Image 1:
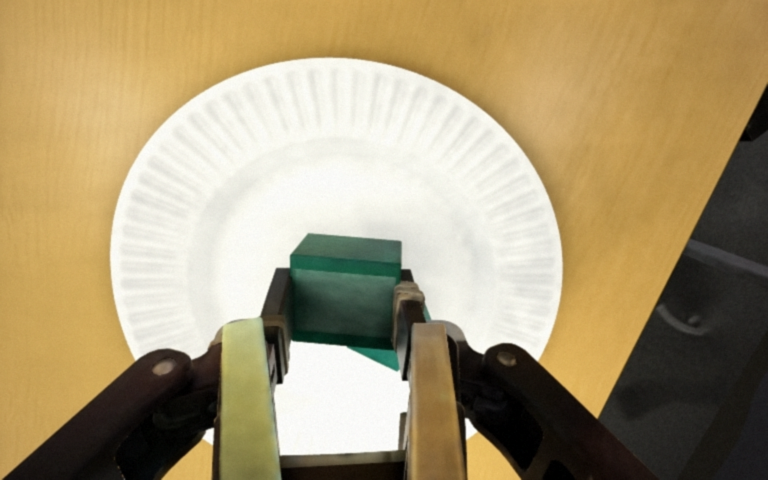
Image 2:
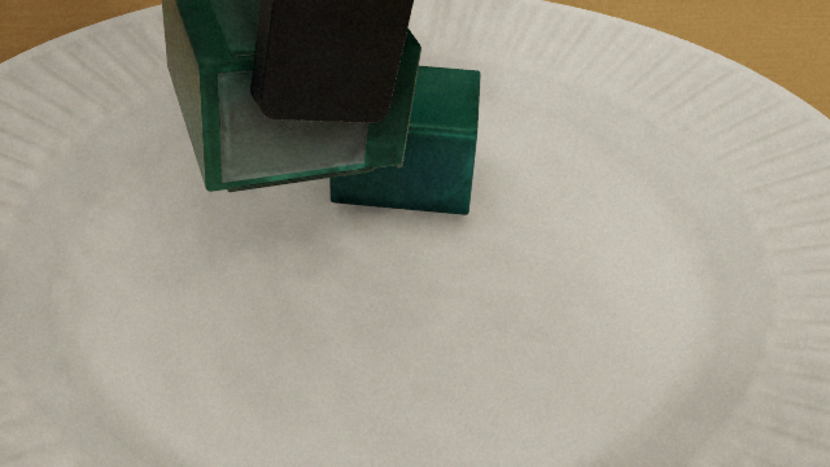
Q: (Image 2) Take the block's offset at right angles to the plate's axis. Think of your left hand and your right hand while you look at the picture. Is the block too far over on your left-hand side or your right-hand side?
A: It's too far over on the left-hand side.
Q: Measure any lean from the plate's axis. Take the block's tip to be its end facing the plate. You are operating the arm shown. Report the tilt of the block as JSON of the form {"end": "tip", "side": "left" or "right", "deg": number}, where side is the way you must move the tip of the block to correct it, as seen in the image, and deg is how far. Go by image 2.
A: {"end": "tip", "side": "right", "deg": 5}
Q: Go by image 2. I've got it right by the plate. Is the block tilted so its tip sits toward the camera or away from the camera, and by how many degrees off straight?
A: Tip away from the camera, 5°
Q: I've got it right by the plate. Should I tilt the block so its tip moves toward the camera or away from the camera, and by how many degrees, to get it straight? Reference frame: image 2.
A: Tip toward the camera, 5°
